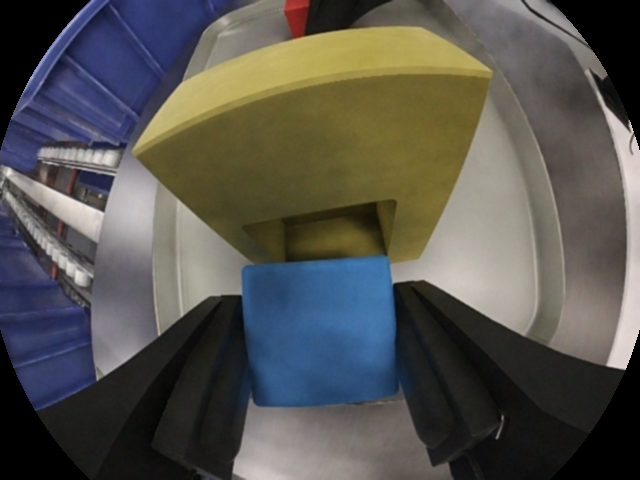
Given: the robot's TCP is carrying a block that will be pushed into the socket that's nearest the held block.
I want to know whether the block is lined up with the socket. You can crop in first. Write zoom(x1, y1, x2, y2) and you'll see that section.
zoom(130, 110, 490, 470)
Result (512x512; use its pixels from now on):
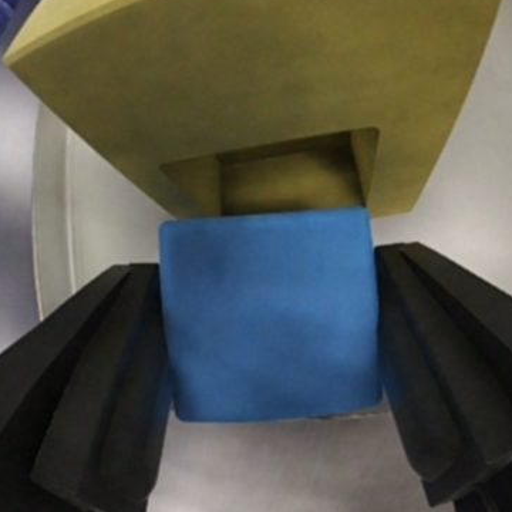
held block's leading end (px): [263, 225]
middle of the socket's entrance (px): [281, 192]
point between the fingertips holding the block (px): [270, 296]
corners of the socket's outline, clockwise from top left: [155, 165], [380, 125], [365, 210], [222, 231]
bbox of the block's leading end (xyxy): [155, 203, 370, 237]
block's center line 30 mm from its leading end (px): [274, 358]
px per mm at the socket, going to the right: 4.3
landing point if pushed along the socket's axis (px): [261, 194]
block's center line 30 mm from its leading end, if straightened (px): [274, 364]
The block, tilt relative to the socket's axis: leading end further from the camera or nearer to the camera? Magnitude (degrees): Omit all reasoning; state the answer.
nearer, 13°
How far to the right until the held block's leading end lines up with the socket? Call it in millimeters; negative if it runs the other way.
4.6
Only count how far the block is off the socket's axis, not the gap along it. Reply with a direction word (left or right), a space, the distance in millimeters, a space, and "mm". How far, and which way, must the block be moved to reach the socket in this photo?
right 4.6 mm
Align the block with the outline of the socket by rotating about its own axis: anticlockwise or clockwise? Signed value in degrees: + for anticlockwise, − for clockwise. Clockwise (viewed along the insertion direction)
11
